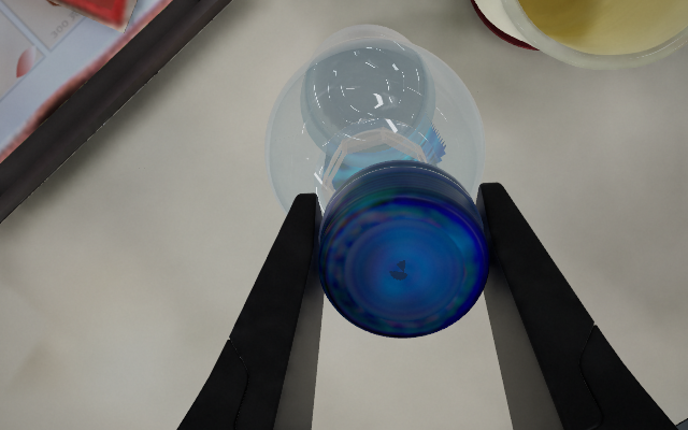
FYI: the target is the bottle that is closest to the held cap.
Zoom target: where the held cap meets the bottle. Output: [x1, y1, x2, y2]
[210, 10, 510, 310]
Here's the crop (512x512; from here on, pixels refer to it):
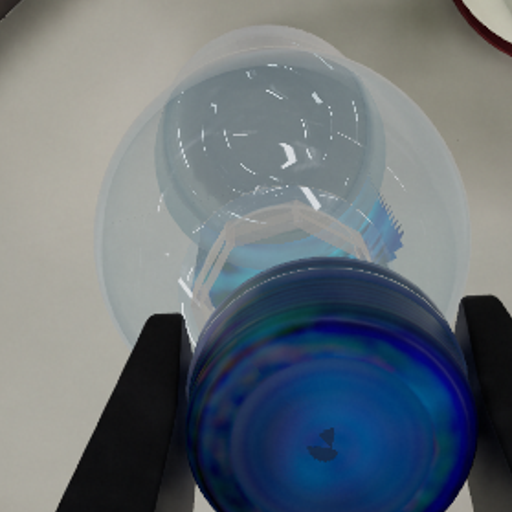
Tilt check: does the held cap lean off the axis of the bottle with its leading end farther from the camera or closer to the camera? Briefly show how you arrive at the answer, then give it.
Leading end at (324, 380)
10 mm back along its center line: (328, 422)
If it were straight, that would be at (330, 413)
The difference has a component of 8.3 px farther from the camera
At about 8.22 px/mm, that's 8.3 / 8.22 = 1.0 mm
Its tail end leans asin(1.0 / 10) = 6° that way, so its leading end points closer to the camera
So: closer
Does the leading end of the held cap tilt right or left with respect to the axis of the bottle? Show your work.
Leading end at (324, 380)
10 mm back along its center line: (328, 422)
If it were straight, that would be at (330, 413)
The difference has a component of 3.4 px left
At about 9.01 px/mm, that's 3.4 / 9.01 = 0.4 mm
Its tail end leans asin(0.4 / 10) = 2° that way, so its leading end points right
So: right
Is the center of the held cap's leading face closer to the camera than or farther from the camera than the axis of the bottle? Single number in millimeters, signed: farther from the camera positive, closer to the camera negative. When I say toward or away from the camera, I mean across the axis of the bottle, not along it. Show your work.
Leading end at (324, 380), bottle at (289, 314)
Gap along the axis ≈ 20.6 mm
Pushed straight on, it lands at (314, 326)
Its miss has a component of 15.7 px farther from the camera
Scale that way ≈ 6.8 px/mm
Offset = 15.7 / 6.8 = 2.3 mm
So: 2.3
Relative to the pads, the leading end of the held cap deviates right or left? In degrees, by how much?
0°
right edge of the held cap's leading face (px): (459, 361)
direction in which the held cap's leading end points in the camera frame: [0.04, -0.44, 0.90]
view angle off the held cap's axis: 28°
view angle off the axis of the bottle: 18°
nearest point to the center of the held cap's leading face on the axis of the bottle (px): (295, 366)
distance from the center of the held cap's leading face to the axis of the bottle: 3.9 mm
